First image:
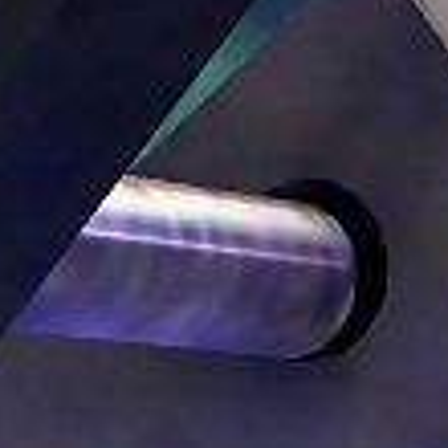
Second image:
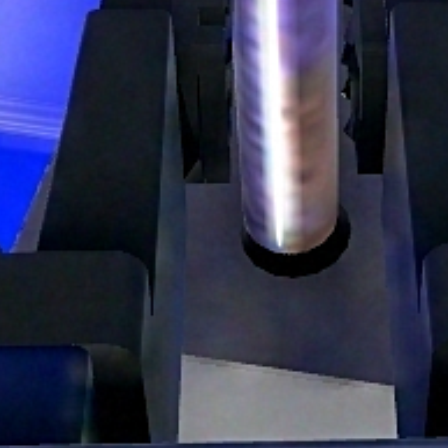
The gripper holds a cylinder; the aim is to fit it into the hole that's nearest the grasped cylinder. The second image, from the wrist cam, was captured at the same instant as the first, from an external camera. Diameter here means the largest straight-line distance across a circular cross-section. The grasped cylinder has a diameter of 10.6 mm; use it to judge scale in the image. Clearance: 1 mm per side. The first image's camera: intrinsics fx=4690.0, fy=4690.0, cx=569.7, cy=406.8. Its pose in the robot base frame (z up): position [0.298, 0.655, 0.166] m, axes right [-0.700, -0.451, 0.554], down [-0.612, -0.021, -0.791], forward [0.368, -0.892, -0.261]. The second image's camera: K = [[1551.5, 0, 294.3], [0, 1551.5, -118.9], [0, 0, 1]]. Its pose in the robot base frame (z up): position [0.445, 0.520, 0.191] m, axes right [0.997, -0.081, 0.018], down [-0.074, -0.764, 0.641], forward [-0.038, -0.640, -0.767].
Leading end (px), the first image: (295, 280)
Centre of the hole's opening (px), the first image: (307, 270)
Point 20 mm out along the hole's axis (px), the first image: (152, 255)
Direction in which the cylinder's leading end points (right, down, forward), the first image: [0.50, 0.05, 0.86]
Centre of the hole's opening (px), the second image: (295, 231)
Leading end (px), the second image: (290, 218)
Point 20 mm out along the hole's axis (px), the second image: (280, 114)
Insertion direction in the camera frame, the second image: [0.08, 0.76, 0.64]
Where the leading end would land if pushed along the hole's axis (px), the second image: (291, 227)
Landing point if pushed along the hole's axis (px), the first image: (306, 281)
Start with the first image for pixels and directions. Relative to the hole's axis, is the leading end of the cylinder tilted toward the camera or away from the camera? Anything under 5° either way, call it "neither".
neither
